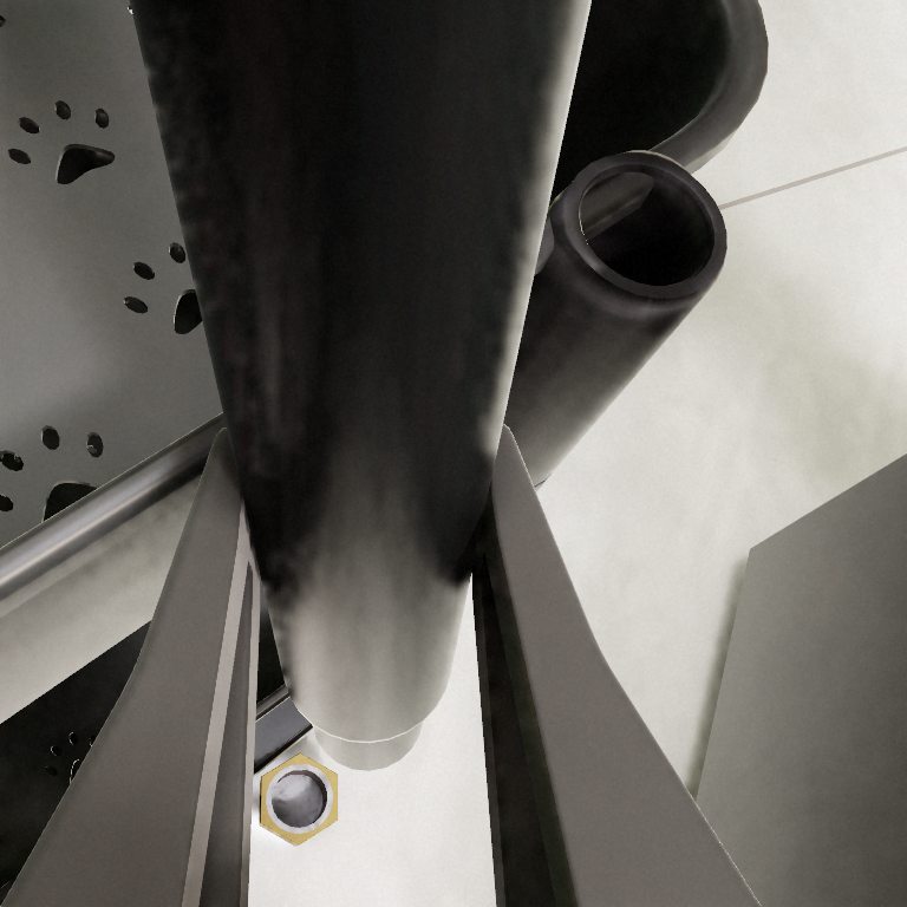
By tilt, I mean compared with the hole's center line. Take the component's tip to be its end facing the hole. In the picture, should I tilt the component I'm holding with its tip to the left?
Yes

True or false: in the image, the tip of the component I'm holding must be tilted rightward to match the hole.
False

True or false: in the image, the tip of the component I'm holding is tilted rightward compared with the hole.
True

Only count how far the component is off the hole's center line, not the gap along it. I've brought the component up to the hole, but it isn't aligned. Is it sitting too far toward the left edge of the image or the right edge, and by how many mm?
The left edge, 1.9 mm

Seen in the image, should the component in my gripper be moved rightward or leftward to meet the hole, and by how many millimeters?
Rightward, 1.9 mm

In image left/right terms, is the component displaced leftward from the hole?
Yes

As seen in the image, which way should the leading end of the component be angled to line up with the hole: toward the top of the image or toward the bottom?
top

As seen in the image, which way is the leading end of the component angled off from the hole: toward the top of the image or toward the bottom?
bottom

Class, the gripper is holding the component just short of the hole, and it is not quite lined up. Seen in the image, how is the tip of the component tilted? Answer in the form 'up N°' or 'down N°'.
down 9°
